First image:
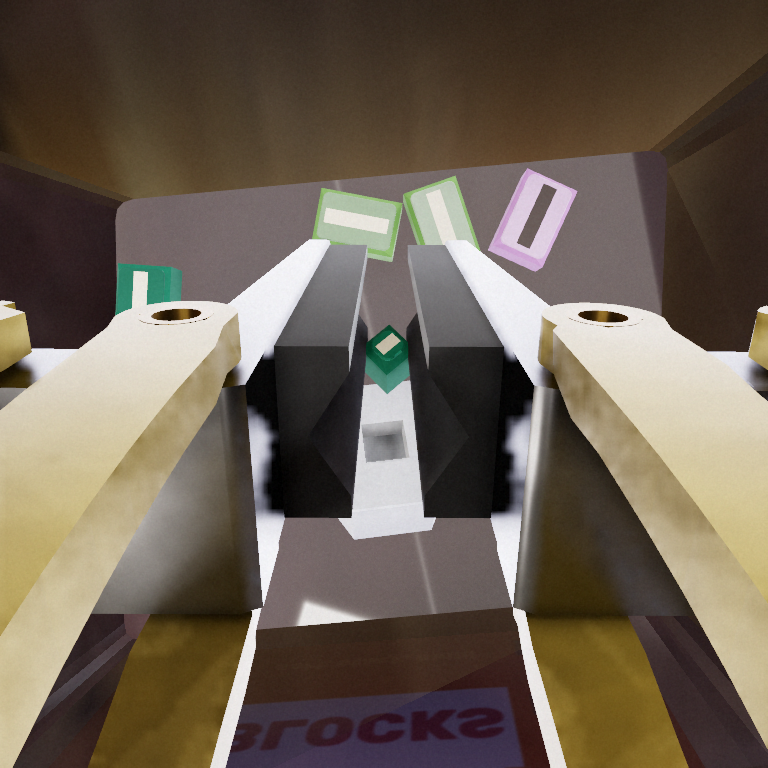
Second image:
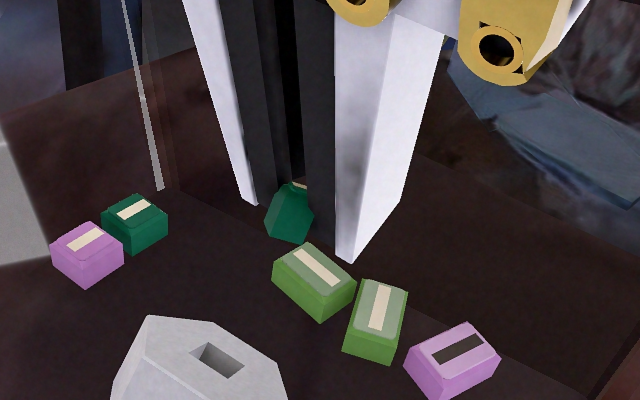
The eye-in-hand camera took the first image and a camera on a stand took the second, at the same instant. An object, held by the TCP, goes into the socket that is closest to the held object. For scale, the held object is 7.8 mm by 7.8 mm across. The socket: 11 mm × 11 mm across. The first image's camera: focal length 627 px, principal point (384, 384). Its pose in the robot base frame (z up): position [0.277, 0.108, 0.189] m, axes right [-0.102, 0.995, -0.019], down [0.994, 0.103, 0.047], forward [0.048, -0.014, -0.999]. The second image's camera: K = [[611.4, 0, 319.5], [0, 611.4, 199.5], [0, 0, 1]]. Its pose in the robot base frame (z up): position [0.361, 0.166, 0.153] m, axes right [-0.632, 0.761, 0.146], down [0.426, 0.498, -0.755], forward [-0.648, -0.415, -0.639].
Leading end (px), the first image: (388, 369)
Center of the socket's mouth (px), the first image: (384, 440)
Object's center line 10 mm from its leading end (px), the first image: (388, 348)
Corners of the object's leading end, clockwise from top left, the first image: (361, 368), (389, 346), (415, 370), (387, 394)
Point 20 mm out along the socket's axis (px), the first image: (385, 399)
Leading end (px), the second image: (282, 233)
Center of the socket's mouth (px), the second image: (217, 359)
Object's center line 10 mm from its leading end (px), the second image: (298, 193)
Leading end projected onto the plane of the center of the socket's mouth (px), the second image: (214, 361)
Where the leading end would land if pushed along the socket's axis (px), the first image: (386, 446)
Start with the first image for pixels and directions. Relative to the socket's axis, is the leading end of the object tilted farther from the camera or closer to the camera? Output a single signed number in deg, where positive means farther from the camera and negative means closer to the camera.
10
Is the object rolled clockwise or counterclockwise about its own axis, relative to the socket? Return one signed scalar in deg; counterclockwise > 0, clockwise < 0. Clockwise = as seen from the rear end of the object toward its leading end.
35
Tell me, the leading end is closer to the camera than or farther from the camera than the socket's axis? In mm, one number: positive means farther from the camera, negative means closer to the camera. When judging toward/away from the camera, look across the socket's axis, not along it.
-1.7
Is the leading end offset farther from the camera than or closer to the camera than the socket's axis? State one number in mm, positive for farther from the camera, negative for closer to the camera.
-1.7
